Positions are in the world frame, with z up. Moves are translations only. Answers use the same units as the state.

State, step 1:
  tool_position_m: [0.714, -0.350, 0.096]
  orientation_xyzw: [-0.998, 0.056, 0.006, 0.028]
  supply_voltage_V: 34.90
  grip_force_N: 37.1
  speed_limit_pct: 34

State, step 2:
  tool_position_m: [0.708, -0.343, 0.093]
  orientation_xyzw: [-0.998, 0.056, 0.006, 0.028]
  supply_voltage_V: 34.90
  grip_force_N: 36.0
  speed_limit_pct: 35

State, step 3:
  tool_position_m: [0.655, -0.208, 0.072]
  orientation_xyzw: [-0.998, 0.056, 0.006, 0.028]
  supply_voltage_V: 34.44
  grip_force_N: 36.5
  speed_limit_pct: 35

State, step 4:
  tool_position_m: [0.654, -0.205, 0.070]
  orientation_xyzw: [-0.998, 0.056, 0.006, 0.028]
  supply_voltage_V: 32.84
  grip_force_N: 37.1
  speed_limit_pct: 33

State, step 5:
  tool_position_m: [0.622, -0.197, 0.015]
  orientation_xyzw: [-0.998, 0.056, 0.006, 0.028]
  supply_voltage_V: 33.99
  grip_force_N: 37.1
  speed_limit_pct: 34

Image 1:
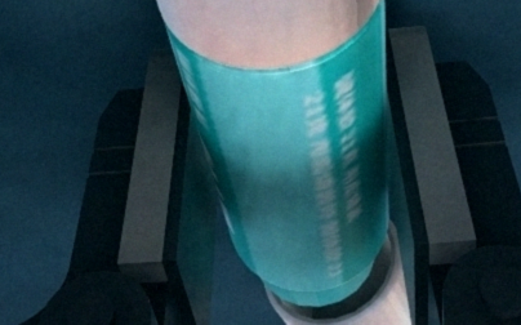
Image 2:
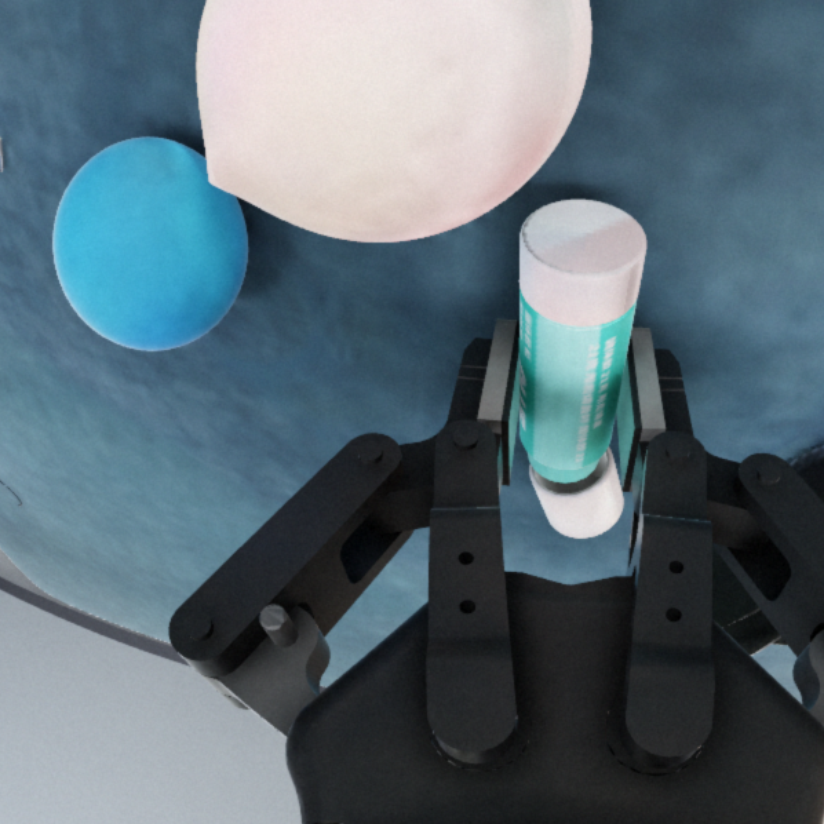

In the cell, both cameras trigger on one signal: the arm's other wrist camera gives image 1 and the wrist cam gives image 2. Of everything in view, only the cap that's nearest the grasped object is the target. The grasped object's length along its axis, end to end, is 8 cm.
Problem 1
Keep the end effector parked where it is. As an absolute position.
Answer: [0.622, -0.197, 0.015]

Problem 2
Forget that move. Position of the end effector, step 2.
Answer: [0.708, -0.343, 0.093]
